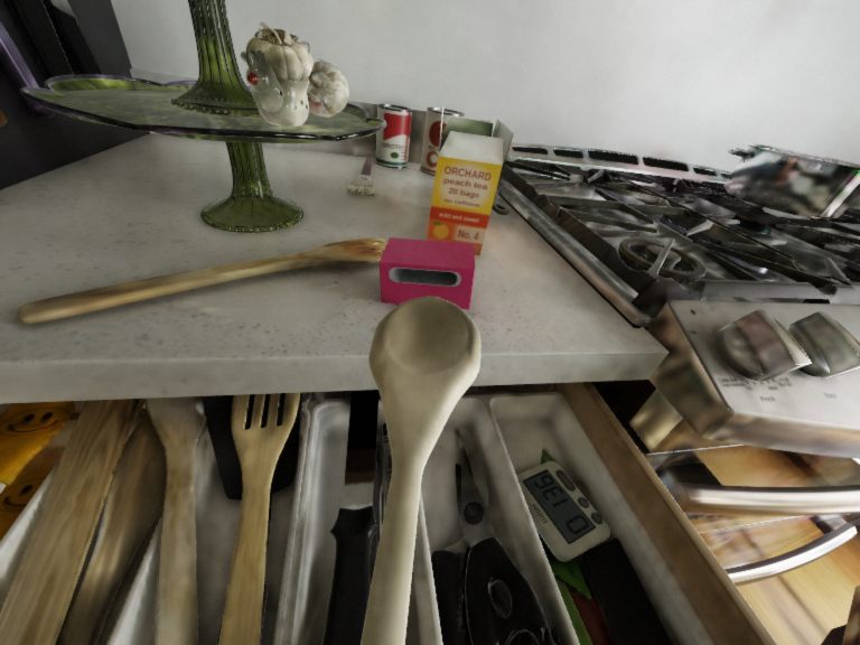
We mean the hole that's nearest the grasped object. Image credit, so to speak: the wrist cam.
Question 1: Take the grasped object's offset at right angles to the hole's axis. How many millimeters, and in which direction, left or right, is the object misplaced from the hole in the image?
7.8 mm, right
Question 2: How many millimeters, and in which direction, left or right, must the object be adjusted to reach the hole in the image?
7.8 mm, left
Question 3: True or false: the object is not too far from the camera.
True
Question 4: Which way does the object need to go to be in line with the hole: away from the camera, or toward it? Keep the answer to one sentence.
It needs to go away from the camera.
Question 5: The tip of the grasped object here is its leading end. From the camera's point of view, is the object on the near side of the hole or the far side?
The near side.
